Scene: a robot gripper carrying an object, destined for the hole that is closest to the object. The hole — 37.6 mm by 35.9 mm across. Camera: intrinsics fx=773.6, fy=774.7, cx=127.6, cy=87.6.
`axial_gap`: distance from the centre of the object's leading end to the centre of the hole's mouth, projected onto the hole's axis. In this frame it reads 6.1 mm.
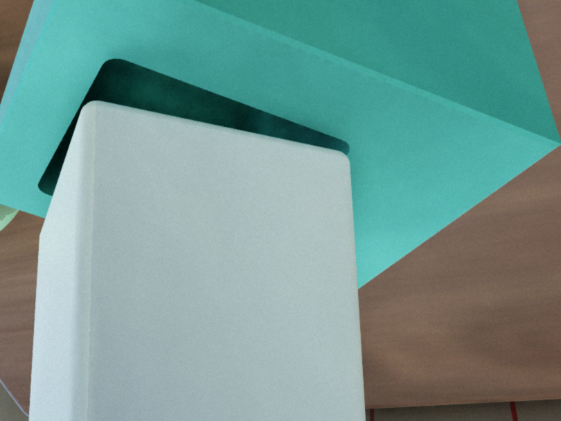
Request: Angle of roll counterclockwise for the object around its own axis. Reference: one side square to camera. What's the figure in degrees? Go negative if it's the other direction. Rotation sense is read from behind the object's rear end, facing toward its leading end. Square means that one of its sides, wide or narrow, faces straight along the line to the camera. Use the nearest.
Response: -17
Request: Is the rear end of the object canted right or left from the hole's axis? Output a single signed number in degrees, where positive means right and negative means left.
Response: 5
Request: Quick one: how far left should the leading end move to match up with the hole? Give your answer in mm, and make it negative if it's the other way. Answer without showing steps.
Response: 0.4
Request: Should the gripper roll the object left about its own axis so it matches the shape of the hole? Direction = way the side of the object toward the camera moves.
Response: no
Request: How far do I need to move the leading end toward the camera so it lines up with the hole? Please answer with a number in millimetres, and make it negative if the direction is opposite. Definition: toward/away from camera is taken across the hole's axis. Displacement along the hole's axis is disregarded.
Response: -2.0
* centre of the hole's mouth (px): x=182, y=169
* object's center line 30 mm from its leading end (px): x=182, y=404
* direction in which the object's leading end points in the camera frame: [0.05, -0.73, 0.68]
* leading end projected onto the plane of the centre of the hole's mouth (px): x=186, y=161
